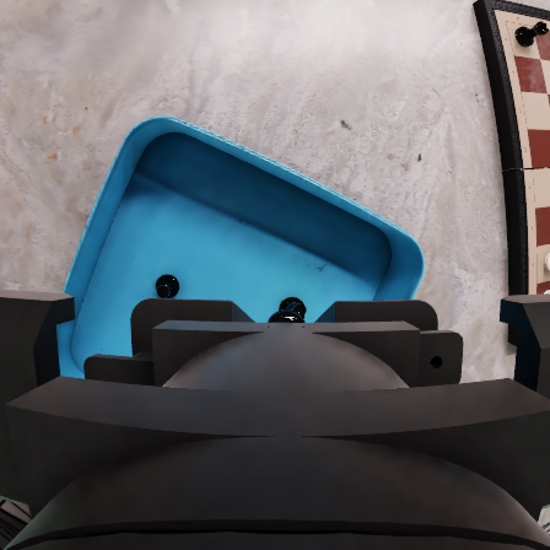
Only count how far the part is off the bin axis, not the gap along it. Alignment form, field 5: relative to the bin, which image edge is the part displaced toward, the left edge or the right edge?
Right edge
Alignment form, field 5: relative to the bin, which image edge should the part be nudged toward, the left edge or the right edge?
Left edge
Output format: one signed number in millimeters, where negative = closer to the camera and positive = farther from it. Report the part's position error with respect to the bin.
-1.8
